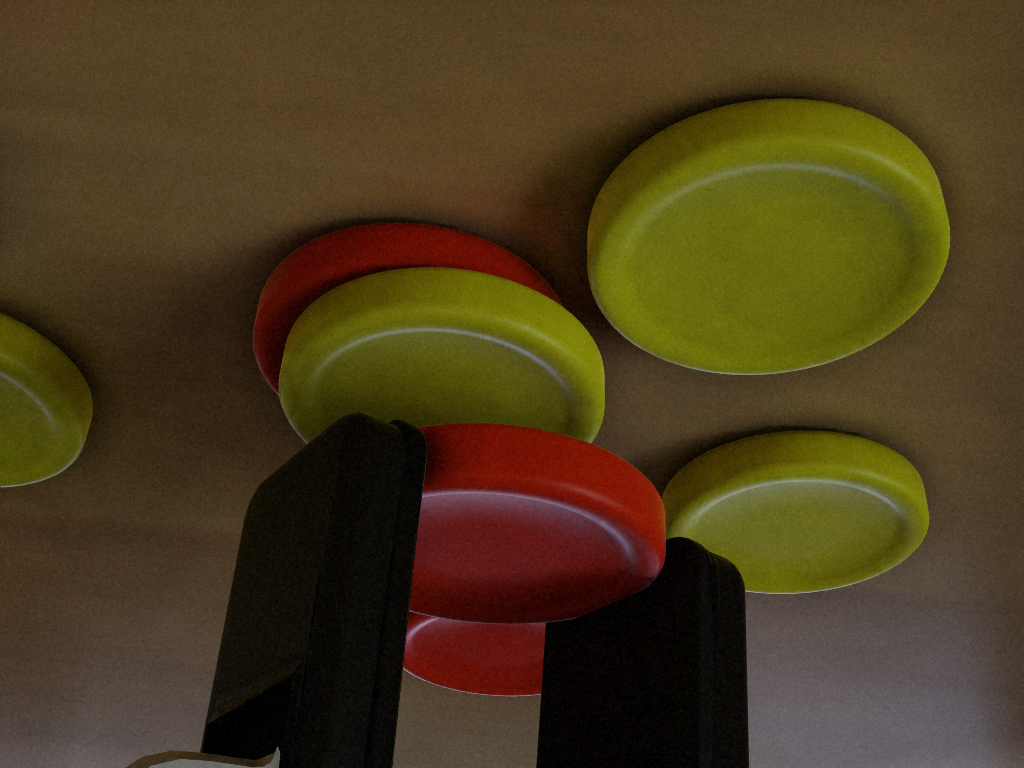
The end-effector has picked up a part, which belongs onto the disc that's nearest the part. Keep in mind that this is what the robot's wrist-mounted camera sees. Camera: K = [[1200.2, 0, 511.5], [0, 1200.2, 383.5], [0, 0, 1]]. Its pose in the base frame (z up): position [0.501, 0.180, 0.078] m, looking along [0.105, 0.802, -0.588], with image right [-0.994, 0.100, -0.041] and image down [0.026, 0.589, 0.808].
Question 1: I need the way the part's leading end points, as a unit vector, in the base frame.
[-0.02, -0.06, -1.00]
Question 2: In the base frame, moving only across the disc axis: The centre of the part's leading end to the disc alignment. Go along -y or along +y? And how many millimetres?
-y, 1 mm
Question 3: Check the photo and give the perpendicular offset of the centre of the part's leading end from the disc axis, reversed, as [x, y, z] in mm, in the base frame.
[5.4, -0.5, 0.0]
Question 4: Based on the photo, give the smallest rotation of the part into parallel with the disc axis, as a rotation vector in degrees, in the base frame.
[3, -1, 0]
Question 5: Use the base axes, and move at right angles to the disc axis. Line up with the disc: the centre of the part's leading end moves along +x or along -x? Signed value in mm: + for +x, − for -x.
5
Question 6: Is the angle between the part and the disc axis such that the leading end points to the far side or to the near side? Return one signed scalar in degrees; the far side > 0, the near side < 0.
-4
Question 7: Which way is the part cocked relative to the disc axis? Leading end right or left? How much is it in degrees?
0°
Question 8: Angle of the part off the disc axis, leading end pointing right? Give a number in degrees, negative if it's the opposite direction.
0
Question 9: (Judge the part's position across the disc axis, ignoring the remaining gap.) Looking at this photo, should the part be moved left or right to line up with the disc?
It should be moved left.
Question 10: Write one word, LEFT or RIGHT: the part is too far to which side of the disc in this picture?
RIGHT
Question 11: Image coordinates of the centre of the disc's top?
[441, 415]
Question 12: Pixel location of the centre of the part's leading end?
[491, 505]
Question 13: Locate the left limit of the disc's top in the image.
[276, 402]
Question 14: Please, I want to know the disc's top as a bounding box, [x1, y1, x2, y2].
[275, 311, 603, 498]
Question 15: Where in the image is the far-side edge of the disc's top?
[437, 498]
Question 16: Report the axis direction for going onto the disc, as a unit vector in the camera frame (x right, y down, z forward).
[0.04, -0.81, 0.59]
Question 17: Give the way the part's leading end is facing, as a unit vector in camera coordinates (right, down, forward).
[0.05, -0.84, 0.54]
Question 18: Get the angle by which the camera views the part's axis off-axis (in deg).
63°
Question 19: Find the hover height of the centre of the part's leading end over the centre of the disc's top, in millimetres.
10 mm
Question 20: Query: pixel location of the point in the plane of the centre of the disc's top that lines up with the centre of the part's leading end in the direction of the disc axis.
[496, 416]
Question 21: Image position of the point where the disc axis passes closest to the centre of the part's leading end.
[432, 503]
